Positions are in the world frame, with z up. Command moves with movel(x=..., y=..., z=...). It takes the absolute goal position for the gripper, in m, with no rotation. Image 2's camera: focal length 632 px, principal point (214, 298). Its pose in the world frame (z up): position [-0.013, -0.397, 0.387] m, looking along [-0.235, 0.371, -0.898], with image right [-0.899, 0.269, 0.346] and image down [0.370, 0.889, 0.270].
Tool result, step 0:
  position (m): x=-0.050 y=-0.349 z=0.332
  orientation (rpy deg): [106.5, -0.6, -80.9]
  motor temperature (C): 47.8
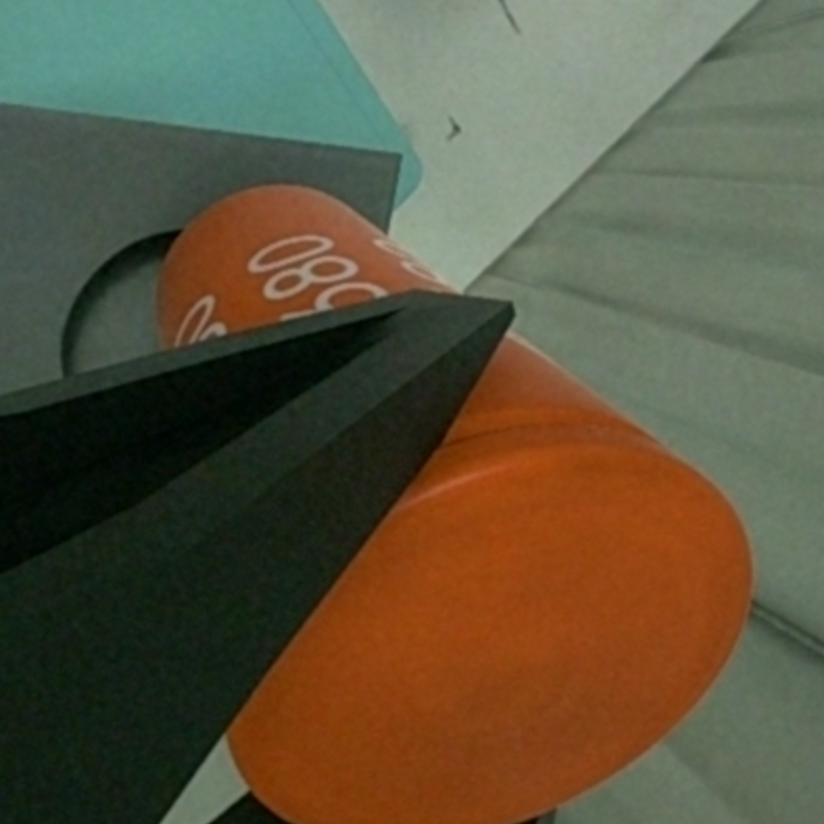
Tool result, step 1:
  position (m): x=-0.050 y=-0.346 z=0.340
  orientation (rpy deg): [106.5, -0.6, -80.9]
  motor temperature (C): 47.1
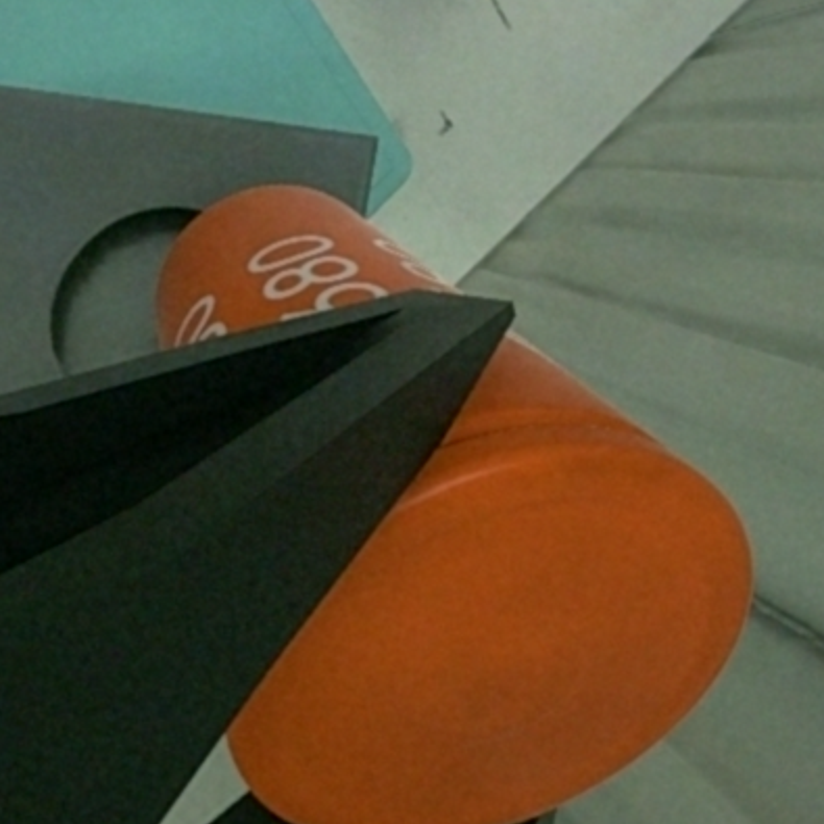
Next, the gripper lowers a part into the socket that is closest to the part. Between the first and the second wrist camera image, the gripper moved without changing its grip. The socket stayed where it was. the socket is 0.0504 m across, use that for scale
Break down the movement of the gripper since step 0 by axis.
x=0.000 y=0.003 z=0.008
